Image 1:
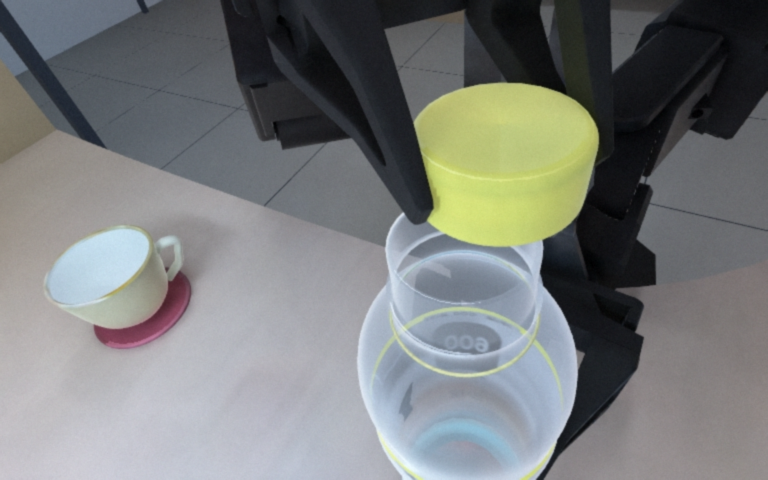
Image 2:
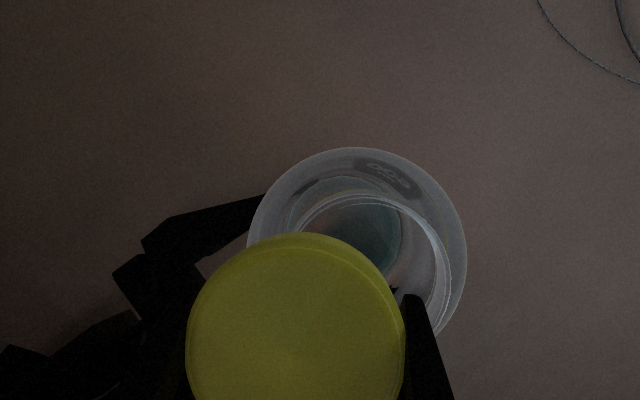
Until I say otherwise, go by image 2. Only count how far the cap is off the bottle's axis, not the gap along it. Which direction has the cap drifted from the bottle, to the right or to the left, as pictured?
It has drifted to the left.
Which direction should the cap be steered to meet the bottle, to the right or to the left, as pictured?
It should be steered to the right.
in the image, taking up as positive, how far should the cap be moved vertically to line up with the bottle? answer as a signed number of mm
+9.8 mm
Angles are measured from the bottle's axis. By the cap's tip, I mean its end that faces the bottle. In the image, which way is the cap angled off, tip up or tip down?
Tip up
